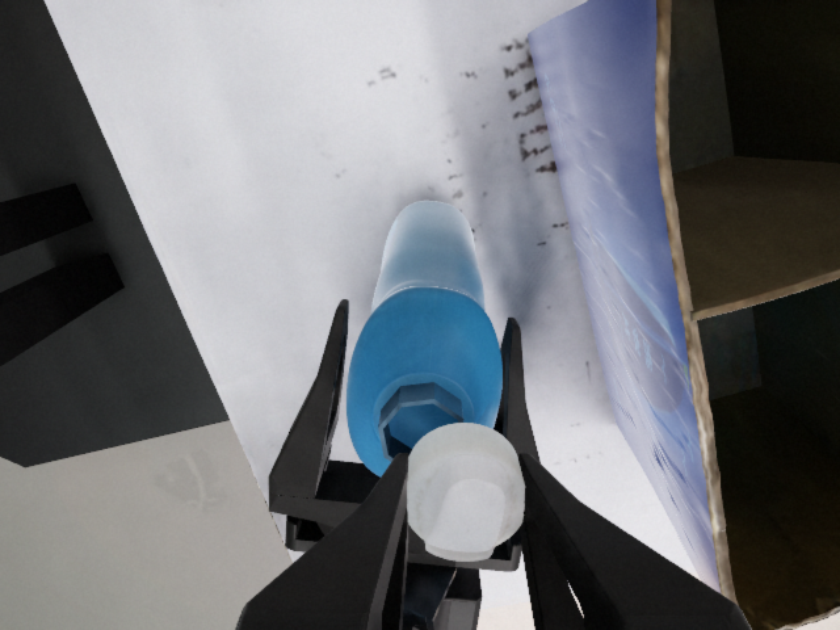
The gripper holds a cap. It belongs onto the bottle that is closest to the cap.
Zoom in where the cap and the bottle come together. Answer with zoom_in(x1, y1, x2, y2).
zoom_in(330, 290, 630, 590)
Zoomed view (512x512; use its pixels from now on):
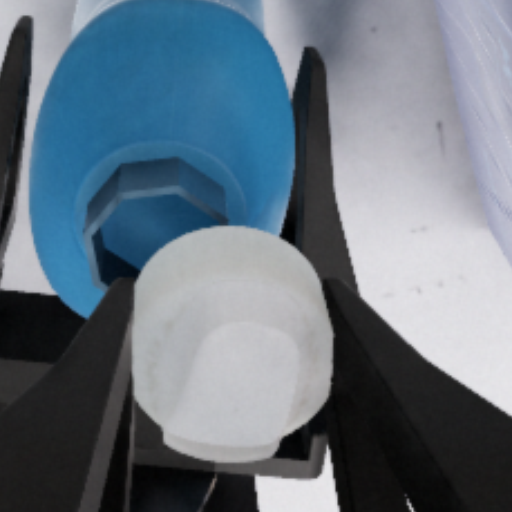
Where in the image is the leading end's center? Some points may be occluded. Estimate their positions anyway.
(227, 308)
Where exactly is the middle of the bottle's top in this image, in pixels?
(158, 252)
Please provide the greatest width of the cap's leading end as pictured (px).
192 px
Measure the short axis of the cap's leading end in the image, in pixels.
158 px
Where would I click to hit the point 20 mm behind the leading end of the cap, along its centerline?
(234, 394)
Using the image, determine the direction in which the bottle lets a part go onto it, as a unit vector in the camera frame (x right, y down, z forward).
[0.02, -0.36, 0.93]
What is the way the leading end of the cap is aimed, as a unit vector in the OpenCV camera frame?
[0.02, -0.38, 0.93]
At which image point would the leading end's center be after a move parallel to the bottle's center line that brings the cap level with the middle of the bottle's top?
(224, 276)
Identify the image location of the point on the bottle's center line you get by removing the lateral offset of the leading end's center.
(157, 283)
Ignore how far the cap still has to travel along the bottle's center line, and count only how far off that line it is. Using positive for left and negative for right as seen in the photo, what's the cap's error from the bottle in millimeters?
-11.3 mm
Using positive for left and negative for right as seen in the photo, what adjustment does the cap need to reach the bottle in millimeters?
+11.3 mm
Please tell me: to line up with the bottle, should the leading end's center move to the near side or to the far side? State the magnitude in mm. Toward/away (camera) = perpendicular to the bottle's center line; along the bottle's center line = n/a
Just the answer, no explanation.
Near side, 5.1 mm
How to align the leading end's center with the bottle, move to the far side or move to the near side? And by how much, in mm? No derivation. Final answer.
Near side, 5.1 mm
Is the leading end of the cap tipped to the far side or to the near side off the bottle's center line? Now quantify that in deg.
Near side, 1.0°
